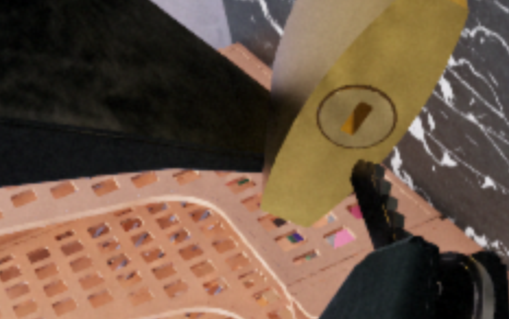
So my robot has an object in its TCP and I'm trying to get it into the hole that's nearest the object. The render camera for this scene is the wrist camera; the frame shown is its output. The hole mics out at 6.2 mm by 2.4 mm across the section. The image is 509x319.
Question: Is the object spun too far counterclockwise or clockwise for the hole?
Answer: Clockwise

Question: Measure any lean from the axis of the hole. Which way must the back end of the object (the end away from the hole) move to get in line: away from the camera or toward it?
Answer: Away from the camera

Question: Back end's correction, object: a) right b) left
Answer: b
